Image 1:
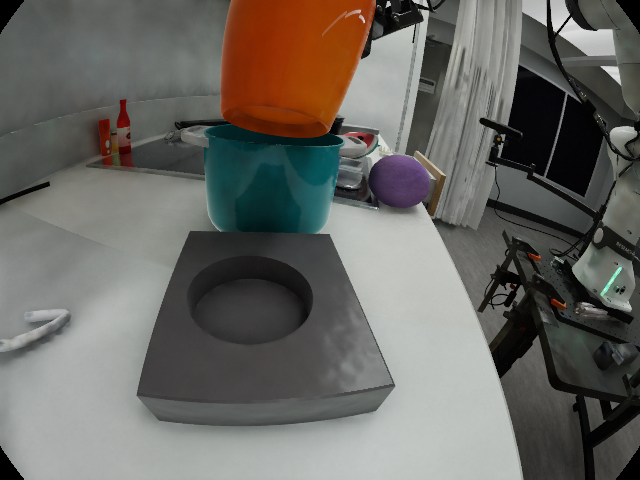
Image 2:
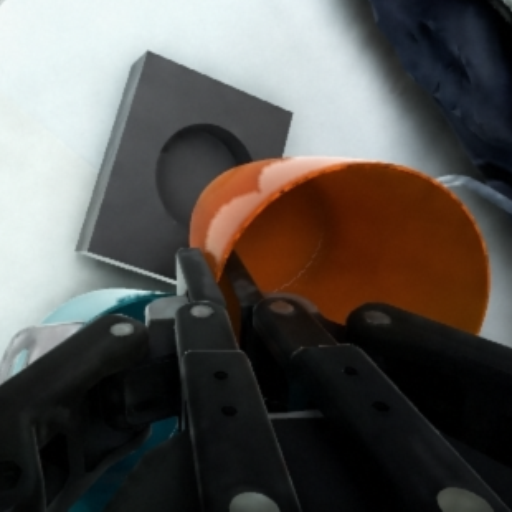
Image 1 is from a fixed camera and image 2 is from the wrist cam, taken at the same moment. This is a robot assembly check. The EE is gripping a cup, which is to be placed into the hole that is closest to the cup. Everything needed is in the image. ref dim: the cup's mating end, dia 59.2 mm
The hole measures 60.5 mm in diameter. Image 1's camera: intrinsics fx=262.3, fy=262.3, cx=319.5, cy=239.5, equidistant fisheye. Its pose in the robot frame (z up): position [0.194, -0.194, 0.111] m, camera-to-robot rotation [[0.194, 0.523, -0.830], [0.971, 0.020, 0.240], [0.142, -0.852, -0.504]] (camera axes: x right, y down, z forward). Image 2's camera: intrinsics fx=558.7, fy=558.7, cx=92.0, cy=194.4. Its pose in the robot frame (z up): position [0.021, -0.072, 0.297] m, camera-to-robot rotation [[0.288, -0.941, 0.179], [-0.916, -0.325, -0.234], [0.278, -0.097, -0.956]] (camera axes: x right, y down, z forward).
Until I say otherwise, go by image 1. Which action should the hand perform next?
Tilt the cup's back end 5 deg to the left and 21 deg toward the viewer, pivoting on its leading end. Move the cup 8.3 mm to the left and 33.3 mm toward the viewer. Then push it straight in.
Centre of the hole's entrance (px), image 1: (249, 292)
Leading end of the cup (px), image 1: (274, 124)
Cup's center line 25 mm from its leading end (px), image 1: (284, 77)
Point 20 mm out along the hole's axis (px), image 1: (248, 257)
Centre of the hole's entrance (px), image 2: (207, 178)
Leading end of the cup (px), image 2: (251, 225)
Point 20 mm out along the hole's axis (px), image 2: (226, 173)
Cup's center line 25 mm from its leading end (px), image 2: (275, 244)
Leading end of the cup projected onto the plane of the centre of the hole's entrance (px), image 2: (177, 231)
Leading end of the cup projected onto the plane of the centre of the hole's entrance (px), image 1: (265, 253)
